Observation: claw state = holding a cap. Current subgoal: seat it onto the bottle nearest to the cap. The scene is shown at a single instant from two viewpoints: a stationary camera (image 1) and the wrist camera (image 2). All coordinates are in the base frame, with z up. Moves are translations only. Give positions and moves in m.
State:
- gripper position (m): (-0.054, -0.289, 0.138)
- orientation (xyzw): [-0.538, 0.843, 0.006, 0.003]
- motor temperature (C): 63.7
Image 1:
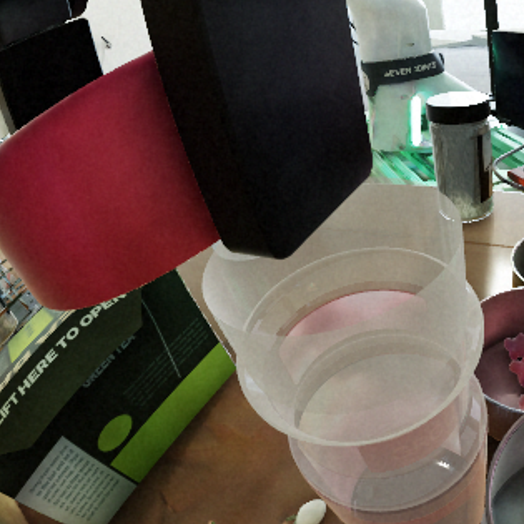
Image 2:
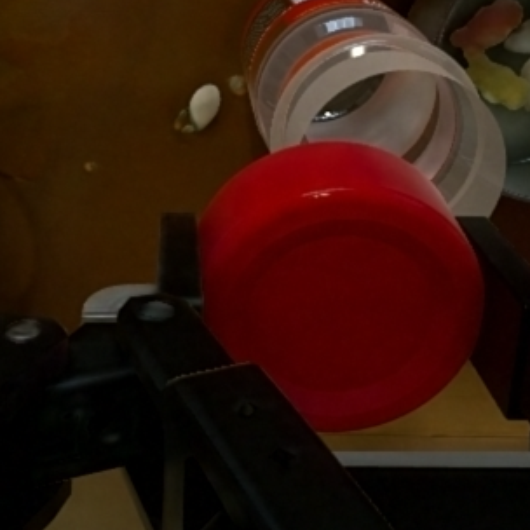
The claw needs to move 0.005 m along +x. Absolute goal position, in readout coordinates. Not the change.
(-0.049, -0.289, 0.138)

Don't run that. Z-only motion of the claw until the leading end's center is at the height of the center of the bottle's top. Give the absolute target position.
(-0.054, -0.289, 0.103)
